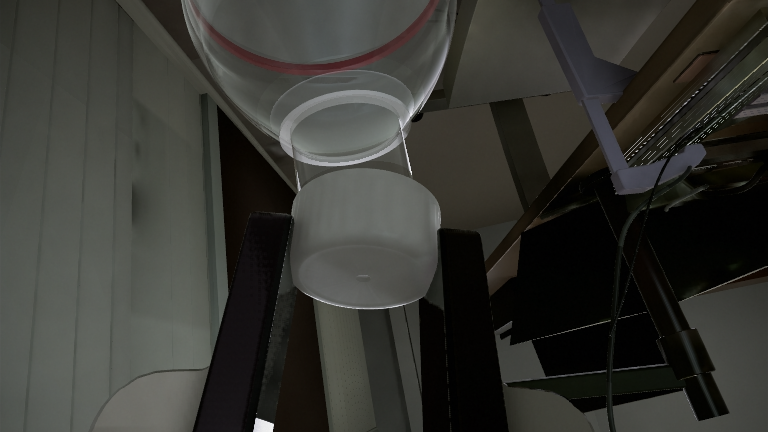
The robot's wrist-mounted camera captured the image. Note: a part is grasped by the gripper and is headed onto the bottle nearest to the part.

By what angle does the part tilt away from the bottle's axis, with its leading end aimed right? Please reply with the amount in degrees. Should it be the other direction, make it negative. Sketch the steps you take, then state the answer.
Leading end at (366, 217)
10 mm back along its center line: (364, 263)
If it were straight, that would be at (375, 268)
The difference has a component of 10.5 px left
At about 5.66 px/mm, that's 10.5 / 5.66 = 1.9 mm
Its tail end leans asin(1.9 / 10) = 11° that way, so its leading end points right
=> +11
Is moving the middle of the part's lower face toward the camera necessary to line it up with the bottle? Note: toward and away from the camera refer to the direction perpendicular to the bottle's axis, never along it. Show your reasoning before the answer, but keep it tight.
Leading end at (366, 217), bottle at (346, 135)
Gap along the axis ≈ 22.0 mm
Pushed straight on, it lands at (348, 117)
Its miss has a component of 17.8 px toward the camera
Scale that way ≈ 2.56 px/mm
Offset = 17.8 / 2.56 = 7.0 mm
=> no
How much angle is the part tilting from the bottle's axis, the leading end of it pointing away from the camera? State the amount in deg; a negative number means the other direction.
+15
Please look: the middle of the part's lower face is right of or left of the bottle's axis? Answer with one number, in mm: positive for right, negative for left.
+1.1
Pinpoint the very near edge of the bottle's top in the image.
(339, 96)
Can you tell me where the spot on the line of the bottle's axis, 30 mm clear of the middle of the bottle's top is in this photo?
(369, 268)
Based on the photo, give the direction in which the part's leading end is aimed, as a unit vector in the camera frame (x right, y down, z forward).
[0.02, -0.81, 0.58]
